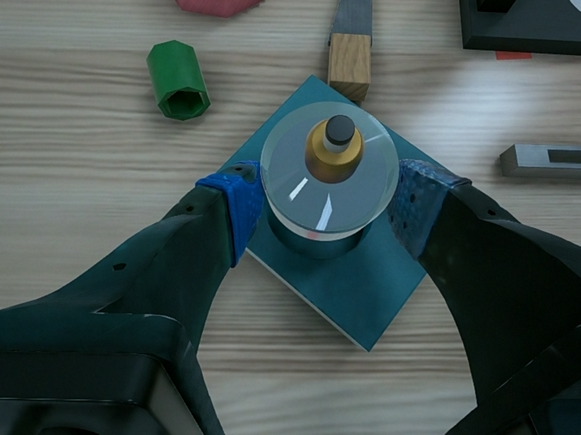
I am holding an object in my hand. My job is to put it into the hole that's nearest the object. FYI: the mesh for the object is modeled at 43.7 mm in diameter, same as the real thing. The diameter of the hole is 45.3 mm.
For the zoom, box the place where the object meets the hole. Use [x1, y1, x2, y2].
[170, 60, 430, 320]
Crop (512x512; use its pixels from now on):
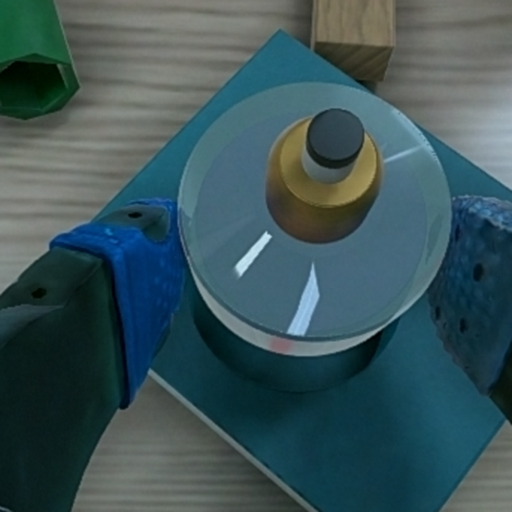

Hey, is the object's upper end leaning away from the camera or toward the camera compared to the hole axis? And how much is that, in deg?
toward, 6°

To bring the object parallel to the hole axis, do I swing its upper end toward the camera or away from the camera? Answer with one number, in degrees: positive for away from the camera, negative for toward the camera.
6

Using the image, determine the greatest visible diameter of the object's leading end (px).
230 px

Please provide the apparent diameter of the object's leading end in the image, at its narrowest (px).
219 px

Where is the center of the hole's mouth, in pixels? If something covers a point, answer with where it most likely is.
(295, 284)

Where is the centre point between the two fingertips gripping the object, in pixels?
(306, 204)

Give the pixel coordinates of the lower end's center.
(303, 243)

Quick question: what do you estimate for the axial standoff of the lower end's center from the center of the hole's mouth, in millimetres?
13.8 mm

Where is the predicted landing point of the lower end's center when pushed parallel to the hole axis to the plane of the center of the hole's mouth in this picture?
(297, 267)

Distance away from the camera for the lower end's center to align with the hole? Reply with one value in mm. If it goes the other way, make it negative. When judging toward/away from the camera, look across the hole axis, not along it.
-3.8

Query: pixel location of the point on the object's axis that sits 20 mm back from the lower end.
(313, 209)
